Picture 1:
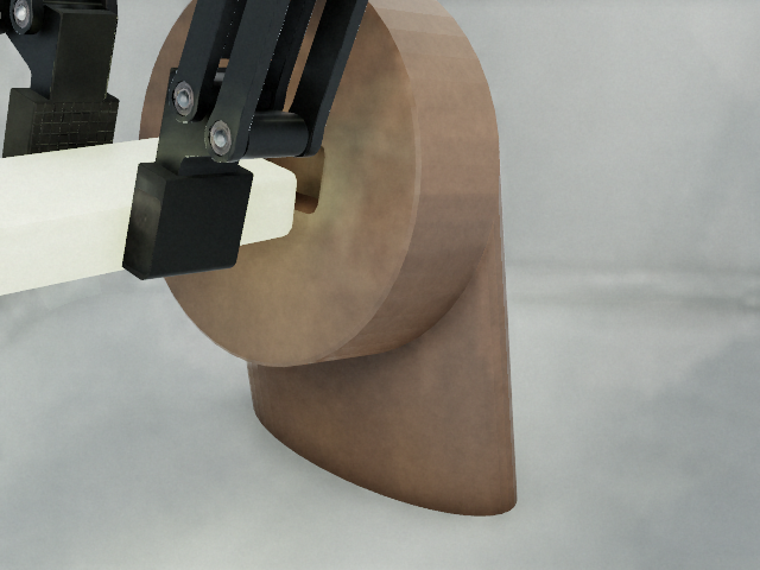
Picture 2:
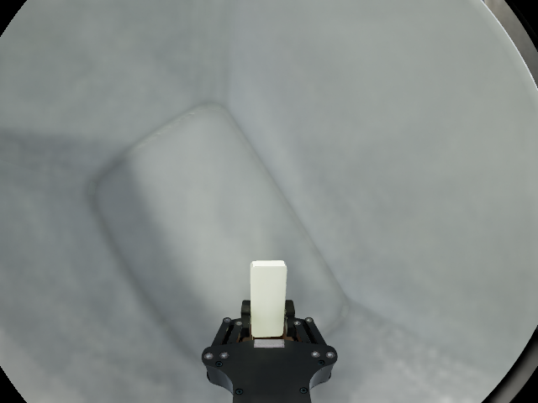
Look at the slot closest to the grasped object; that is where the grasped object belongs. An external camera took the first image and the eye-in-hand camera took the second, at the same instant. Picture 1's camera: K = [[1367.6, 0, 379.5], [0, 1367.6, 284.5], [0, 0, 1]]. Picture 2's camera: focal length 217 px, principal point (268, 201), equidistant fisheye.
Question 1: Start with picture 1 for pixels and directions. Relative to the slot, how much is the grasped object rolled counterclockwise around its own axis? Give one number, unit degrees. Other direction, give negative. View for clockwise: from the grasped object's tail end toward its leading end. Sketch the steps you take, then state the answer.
Across its leading end, its midline runs from (248, 210) to (253, 151)
Matched to the slot, that would run from (250, 210) to (251, 150)
So it's rolled about 5° clockwise
Answer: -5
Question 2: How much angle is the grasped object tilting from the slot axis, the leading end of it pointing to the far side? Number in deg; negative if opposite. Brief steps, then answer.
Leading end at (251, 180)
30 mm back along its center line: (116, 203)
If it were straight, that would be at (121, 181)
The difference has a component of 7.2 px to the far side
At about 3.58 px/mm, that's 7.2 / 3.58 = 2.0 mm
Its tail end leans asin(2.0 / 30) = 4° that way, so its leading end points to the near side
Answer: -4
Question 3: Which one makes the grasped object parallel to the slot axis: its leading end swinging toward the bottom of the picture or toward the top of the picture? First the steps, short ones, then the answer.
Leading end at (251, 180)
30 mm back along its center line: (116, 203)
If it were straight, that would be at (121, 181)
The difference has a component of 22.0 px toward the bottom of the picture
At about 5.82 px/mm, that's 22.0 / 5.82 = 3.8 mm
Its tail end leans asin(3.8 / 30) = 7° that way, so its leading end points toward the top of the picture
Answer: down
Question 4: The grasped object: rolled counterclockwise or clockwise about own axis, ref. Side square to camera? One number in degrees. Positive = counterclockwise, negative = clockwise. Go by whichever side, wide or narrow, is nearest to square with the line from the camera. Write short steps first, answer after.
Across its leading end, its midline runs from (248, 210) to (253, 151)
Square to the camera, that would run from (256, 211) to (245, 149)
So it's rolled about 23° clockwise
Answer: -23
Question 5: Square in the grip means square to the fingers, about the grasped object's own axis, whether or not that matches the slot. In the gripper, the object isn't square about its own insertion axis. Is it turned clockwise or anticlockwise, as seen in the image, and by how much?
anticlockwise, 3°
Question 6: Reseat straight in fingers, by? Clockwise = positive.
+3°
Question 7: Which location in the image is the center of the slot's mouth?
(263, 163)
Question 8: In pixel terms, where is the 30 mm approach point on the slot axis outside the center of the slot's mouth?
(136, 163)
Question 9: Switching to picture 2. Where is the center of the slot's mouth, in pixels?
(268, 338)
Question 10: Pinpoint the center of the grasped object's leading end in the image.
(267, 333)
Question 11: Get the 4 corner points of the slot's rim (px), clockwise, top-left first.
(251, 334), (283, 331), (286, 340), (253, 344)
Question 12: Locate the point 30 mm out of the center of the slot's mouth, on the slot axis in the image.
(268, 318)
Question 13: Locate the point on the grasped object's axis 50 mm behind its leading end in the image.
(267, 292)
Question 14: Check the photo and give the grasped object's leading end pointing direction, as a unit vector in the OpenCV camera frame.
[-0.02, 0.99, 0.13]
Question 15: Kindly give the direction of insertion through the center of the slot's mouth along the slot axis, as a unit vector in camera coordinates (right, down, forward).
[0.00, 0.96, 0.27]
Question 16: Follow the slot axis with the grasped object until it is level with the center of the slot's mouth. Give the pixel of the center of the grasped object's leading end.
(267, 335)
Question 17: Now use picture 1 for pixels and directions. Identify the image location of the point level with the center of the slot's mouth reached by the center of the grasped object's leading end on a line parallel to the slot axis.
(265, 180)
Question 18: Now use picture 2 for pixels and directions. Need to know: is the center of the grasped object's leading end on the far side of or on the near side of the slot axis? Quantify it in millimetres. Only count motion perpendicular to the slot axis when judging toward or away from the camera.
far side, 2.8 mm
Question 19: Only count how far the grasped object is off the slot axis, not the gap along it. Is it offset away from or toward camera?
Away
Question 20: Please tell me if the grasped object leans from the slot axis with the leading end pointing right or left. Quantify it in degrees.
left, 1°
